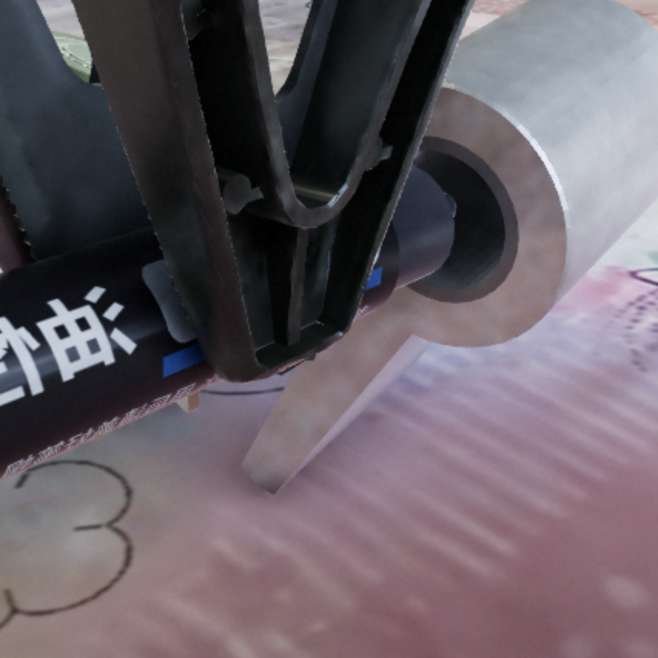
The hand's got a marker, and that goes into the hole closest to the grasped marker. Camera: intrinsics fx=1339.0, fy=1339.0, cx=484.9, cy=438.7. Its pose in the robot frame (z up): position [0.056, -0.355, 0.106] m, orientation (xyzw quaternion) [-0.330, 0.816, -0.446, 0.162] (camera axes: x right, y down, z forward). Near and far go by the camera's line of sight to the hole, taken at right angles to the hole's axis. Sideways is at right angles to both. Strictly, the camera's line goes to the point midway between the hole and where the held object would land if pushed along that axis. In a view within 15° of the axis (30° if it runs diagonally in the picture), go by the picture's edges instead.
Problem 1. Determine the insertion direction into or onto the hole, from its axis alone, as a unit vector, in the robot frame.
[0.30, -0.95, 0.00]
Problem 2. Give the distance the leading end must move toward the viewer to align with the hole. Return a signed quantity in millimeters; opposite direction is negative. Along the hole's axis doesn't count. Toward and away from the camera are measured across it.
-4.4
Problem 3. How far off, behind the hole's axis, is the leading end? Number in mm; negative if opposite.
-4.4
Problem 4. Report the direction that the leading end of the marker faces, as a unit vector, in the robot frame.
[0.17, -0.98, -0.11]
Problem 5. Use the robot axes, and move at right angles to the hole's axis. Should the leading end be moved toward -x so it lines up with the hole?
No
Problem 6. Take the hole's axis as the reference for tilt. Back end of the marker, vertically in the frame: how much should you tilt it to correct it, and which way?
10°, down
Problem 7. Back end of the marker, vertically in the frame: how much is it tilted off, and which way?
10°, up
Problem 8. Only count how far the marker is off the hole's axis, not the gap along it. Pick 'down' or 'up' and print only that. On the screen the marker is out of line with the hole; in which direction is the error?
up
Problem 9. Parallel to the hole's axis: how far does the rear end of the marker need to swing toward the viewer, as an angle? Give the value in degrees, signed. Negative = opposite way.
+1
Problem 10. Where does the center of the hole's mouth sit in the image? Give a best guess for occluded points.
[438, 222]
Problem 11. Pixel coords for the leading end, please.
[449, 204]
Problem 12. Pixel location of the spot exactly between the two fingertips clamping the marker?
[186, 329]
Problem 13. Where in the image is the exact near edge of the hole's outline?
[487, 183]
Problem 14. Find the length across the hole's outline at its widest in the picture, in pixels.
149 px
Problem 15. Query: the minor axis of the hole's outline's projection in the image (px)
119 px
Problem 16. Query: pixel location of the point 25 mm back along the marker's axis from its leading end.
[294, 263]
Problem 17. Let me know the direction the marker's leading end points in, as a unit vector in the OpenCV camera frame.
[0.54, -0.35, 0.76]
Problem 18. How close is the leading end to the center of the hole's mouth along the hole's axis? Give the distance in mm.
2.6 mm
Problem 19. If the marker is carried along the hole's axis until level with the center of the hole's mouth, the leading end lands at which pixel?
[460, 196]
